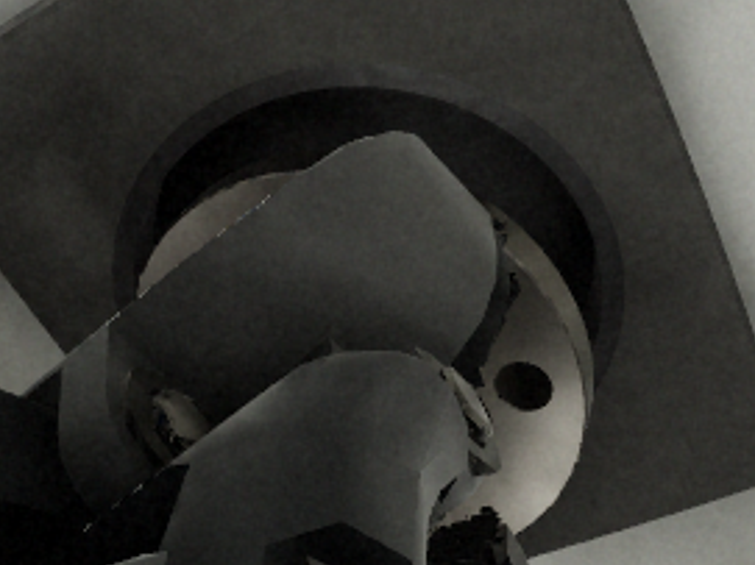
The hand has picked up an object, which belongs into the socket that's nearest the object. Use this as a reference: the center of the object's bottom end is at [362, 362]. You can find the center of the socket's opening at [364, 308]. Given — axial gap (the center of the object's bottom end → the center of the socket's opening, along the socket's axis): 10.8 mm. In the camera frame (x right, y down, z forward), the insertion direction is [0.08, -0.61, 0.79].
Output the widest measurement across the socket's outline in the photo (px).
470
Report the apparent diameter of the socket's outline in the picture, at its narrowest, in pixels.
390
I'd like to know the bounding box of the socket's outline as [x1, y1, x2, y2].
[135, 86, 600, 481]
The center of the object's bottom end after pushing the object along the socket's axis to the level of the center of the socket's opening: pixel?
[369, 312]
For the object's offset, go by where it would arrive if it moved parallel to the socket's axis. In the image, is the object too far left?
No
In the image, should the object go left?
Yes
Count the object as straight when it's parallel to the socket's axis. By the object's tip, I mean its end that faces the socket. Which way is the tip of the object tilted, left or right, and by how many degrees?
Right, 12.5 degrees
